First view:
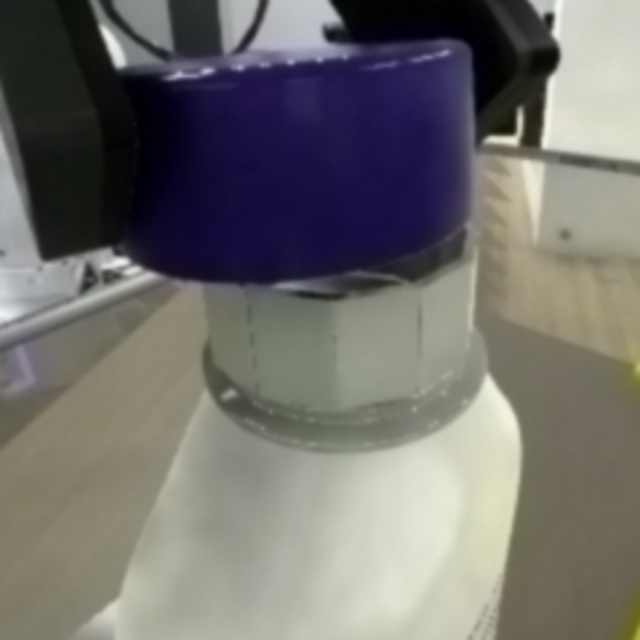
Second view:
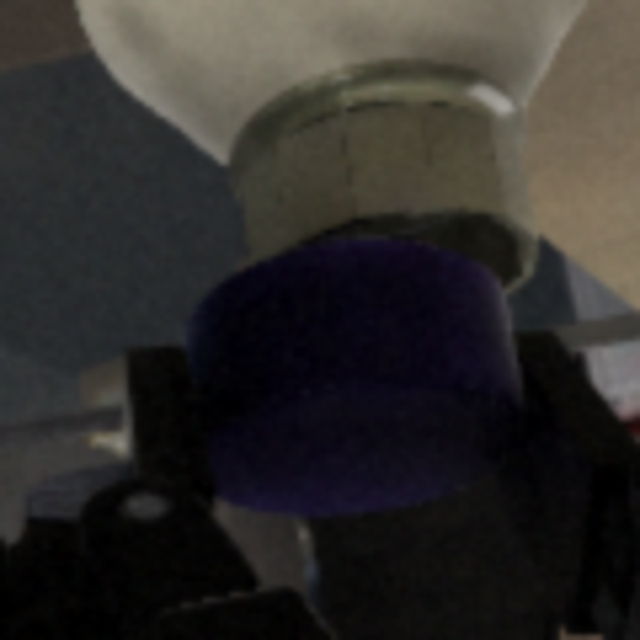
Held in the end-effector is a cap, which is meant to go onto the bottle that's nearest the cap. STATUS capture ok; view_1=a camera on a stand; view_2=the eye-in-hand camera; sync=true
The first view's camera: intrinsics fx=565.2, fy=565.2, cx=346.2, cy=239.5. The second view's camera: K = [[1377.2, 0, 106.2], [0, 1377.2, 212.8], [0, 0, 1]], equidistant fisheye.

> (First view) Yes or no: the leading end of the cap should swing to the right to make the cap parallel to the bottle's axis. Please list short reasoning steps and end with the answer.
Leading end at (294, 212)
10 mm back along its center line: (284, 127)
If it were straight, that would be at (288, 127)
The difference has a component of 4.2 px to the left
At about 9.02 px/mm, that's 4.2 / 9.02 = 0.5 mm
Its tail end leans asin(0.5 / 10) = 3° that way, so its leading end points to the right
Final answer: no
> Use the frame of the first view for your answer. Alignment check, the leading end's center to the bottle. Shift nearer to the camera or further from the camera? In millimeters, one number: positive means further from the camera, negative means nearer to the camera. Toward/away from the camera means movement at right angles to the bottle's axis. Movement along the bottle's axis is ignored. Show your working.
The first view: leading end at (294, 212), bottle at (338, 231)
The second view: leading end at (341, 325), bottle at (397, 279)
Let g be the gap along the axis, d the offset away from the first view's camera, and s the offset to the right in the first view
s ≈ -5.4 mm
In the first view it looks 2.4 mm out along the axis: 0.93 g + 0.38 d + 0.01 s = 2.4
In the second view it looks -7.6 mm across the axis (right is positive): 0.7 d + 0.71 s = -7.6
Solving: g = 4.8 mm, d = -5.4 mm
Final answer: +5.4
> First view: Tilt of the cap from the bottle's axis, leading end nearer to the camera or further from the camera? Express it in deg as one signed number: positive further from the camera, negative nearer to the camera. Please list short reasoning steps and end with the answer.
Leading end at (294, 212)
10 mm back along its center line: (284, 127)
If it were straight, that would be at (288, 127)
The difference has a component of 0.8 px further from the camera
At about 1.87 px/mm, that's 0.8 / 1.87 = 0.4 mm
Its tail end leans asin(0.4 / 10) = 2° that way, so its leading end points nearer to the camera
Final answer: -2
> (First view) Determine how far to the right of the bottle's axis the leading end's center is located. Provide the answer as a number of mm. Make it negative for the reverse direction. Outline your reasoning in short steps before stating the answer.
Leading end at (294, 212), bottle at (338, 231)
Gap along the axis ≈ 4.9 mm
Pushed straight on, it lands at (296, 250)
Its miss has a component of 43.0 px to the left
Scale that way ≈ 7.96 px/mm
Offset = 43.0 / 7.96 = 5.4 mm
Final answer: -5.4
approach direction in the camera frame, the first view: [0.03, 0.92, 0.39]
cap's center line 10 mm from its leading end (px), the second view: (351, 399)
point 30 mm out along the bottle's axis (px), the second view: (432, 513)
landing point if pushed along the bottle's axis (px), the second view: (336, 289)
